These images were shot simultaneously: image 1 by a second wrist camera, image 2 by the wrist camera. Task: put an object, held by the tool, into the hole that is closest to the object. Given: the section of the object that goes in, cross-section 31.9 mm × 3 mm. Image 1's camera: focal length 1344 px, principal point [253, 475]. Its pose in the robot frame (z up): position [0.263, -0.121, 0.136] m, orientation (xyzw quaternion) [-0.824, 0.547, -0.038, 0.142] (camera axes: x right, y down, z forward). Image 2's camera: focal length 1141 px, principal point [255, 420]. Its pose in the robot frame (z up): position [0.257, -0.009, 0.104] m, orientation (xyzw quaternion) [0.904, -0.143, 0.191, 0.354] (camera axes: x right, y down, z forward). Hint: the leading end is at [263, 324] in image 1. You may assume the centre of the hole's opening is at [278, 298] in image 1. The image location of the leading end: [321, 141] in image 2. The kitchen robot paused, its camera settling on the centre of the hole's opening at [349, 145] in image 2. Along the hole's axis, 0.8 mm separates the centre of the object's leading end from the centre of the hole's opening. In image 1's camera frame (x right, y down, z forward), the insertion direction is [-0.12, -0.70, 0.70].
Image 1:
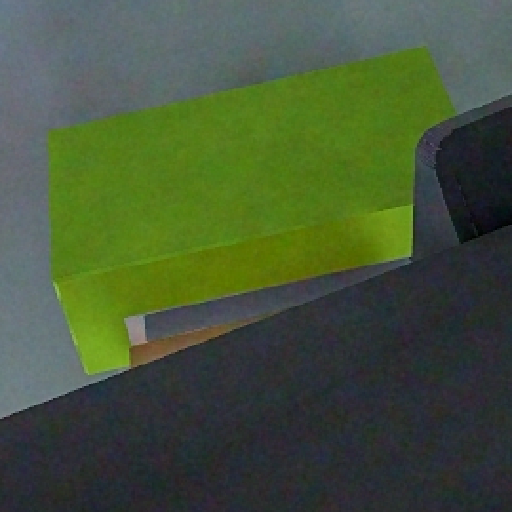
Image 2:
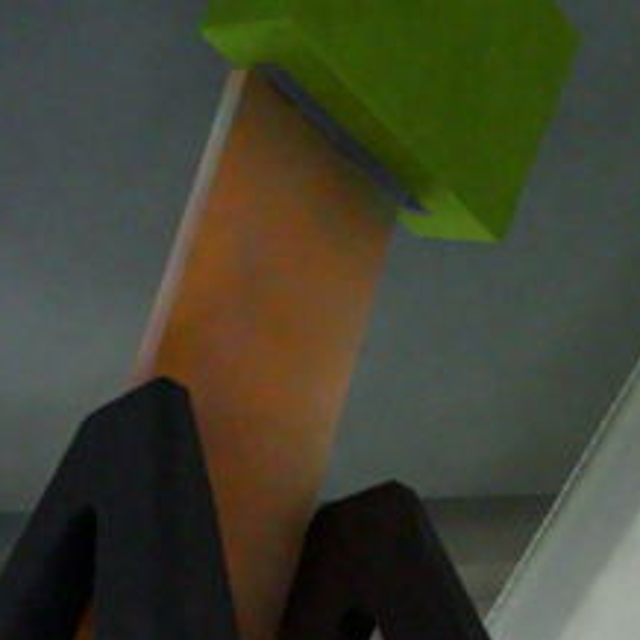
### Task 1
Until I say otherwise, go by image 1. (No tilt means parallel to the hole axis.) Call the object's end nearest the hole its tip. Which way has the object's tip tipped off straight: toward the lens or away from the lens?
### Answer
Away from the lens, by 8°.

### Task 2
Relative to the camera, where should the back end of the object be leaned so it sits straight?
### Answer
Away from the camera

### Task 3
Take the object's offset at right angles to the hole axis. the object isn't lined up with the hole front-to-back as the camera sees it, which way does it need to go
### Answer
forward, toward the camera

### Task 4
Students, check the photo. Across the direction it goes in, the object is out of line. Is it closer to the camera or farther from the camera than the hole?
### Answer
Farther

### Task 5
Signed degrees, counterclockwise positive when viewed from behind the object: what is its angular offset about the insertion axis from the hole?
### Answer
+3

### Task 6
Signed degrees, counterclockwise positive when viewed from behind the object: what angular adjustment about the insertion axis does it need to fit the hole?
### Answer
-3
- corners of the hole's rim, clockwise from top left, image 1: [138, 316], [414, 255], [417, 281], [146, 341]
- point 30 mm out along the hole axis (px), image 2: [261, 359]
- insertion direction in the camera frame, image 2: [0.37, -0.92, 0.15]
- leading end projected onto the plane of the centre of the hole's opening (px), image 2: [324, 135]
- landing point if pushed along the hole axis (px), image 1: [262, 320]

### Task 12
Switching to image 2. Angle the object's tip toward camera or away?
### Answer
toward
